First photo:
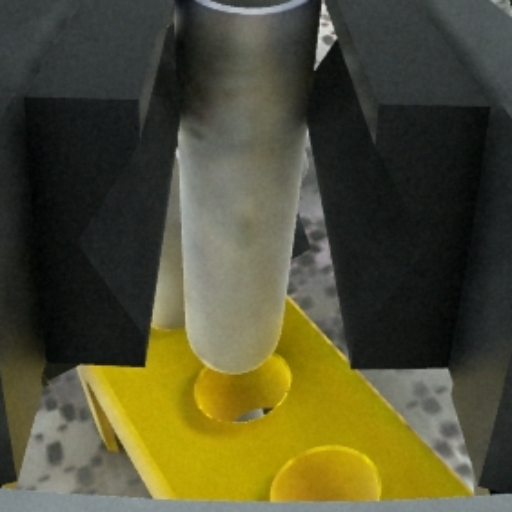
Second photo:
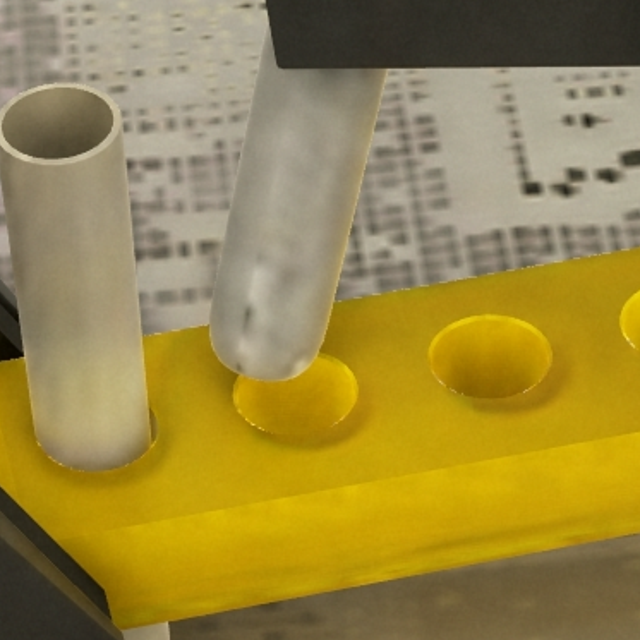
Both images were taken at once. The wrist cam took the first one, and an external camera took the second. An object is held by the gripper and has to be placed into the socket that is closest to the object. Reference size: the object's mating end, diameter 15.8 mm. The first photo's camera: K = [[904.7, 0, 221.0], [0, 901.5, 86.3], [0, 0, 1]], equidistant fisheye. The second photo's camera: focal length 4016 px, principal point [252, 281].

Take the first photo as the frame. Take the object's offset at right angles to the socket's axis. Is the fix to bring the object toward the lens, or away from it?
Toward the lens, 4.7 mm.
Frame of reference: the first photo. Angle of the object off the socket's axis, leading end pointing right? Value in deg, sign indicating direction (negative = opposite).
-11
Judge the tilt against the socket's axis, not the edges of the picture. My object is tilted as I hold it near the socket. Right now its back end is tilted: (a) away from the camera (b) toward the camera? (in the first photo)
b
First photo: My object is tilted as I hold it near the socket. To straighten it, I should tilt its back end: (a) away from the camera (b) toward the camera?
a
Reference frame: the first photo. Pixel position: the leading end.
[232, 345]
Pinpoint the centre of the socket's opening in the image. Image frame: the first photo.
[242, 383]
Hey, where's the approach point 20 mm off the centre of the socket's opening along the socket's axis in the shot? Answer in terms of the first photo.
[214, 304]
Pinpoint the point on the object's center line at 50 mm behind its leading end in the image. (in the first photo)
[242, 136]
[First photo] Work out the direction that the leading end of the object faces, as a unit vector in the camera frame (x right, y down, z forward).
[-0.02, 0.75, 0.66]
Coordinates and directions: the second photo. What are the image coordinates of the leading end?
[259, 361]
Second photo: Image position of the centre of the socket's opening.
[295, 391]
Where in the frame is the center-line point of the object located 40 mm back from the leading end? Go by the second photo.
[315, 102]
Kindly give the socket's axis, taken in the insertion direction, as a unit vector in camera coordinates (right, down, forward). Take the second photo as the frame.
[0.05, 0.75, 0.66]
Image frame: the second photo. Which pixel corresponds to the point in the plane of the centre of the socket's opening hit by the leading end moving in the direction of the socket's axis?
[260, 389]
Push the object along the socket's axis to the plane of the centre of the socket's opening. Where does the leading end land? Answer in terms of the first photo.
[239, 363]
